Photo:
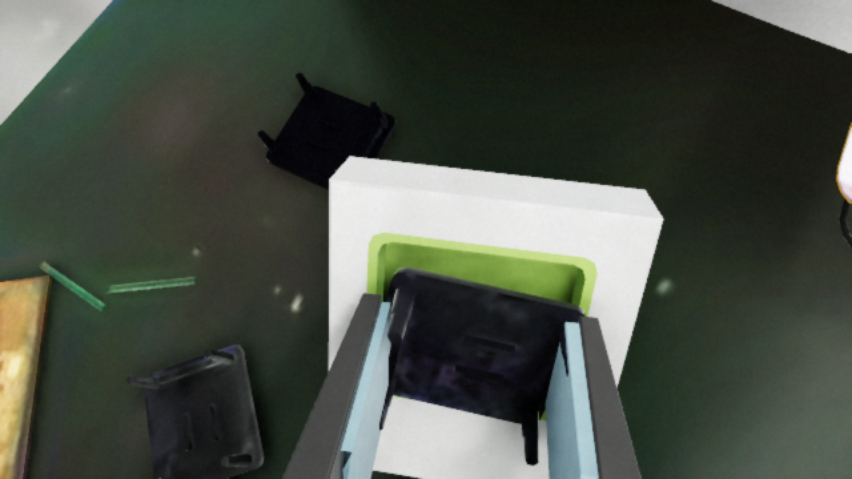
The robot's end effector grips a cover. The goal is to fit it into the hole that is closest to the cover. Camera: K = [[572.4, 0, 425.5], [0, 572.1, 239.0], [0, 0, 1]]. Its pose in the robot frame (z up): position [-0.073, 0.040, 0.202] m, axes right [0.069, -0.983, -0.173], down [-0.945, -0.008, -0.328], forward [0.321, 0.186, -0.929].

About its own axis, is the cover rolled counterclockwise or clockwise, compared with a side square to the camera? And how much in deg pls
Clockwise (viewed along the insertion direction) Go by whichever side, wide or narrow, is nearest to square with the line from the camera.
clockwise, 10°
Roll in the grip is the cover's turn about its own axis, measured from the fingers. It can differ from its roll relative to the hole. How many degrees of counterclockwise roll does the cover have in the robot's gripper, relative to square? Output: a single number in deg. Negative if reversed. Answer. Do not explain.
-9
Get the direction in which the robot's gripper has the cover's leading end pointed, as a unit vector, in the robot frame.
[0.78, 0.05, -0.62]
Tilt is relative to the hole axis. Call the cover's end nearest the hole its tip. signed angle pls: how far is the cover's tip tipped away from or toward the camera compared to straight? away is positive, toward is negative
-8°
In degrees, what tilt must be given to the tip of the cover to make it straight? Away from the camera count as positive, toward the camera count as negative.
+8°
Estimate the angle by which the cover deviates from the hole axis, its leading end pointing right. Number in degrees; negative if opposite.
-1
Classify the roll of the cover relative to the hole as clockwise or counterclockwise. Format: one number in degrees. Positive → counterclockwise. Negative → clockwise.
-8
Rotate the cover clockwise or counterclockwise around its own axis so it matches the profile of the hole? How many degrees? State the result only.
counterclockwise, 8°
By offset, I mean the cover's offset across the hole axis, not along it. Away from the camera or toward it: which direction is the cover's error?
Away from the camera.
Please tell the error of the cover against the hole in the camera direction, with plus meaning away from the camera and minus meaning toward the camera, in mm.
+1 mm
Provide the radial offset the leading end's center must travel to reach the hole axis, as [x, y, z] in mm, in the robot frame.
[0.6, 0.5, 0.6]
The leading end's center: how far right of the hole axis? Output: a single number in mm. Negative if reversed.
1
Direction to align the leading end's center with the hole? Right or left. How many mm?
left, 1 mm
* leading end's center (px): (471, 347)
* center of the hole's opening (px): (471, 332)
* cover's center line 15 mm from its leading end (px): (468, 394)
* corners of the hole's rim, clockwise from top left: (378, 240), (588, 266), (555, 415), (371, 387)
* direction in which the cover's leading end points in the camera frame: [0.11, -0.54, 0.84]
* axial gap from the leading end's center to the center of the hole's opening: 5 mm
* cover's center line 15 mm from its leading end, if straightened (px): (467, 387)
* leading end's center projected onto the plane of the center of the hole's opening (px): (473, 335)
